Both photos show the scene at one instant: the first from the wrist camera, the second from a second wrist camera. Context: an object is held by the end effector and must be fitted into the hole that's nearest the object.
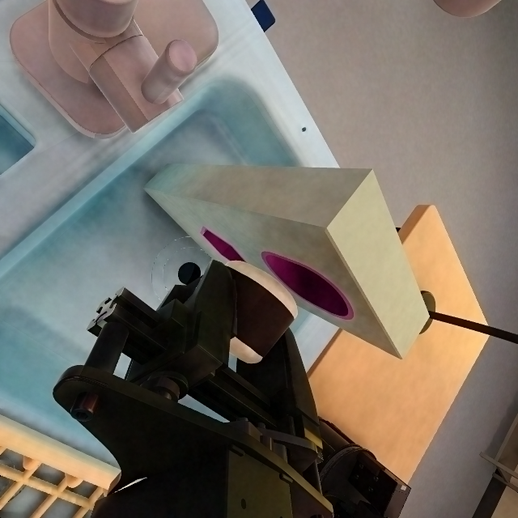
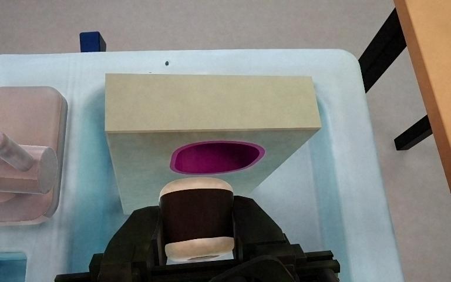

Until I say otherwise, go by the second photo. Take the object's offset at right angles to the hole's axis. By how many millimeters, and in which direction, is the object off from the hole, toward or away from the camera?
9 mm away from the camera

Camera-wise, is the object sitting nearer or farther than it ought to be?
farther

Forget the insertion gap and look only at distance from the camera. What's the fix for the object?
Move it toward the camera.

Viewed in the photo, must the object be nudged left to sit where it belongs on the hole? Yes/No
No
